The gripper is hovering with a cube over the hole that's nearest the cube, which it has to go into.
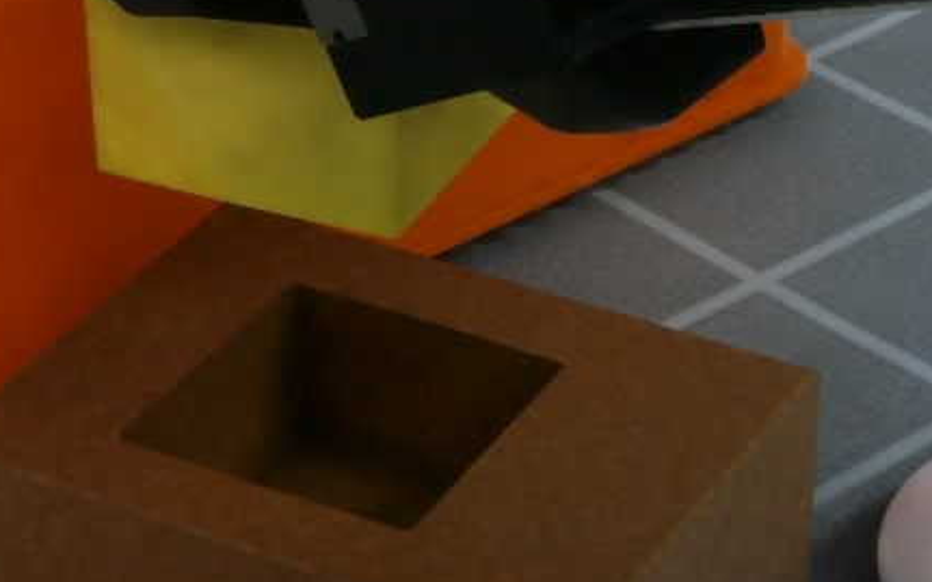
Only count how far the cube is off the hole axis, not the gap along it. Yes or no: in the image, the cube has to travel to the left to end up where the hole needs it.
No
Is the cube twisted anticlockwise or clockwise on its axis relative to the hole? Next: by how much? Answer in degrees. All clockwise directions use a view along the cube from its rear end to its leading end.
4 degrees anticlockwise
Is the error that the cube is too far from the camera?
Yes
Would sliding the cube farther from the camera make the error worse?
Yes
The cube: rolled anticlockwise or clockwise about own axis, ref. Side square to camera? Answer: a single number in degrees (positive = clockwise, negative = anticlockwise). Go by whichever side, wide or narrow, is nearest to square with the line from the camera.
28
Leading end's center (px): [322, 129]
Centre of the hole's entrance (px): [347, 400]
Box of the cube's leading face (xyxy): [94, 26, 540, 244]
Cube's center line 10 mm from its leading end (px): [318, 45]
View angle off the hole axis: 56 degrees
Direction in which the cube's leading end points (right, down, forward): [-0.01, 0.85, 0.53]
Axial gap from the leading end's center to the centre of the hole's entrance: 33.1 mm
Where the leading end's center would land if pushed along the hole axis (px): [329, 395]
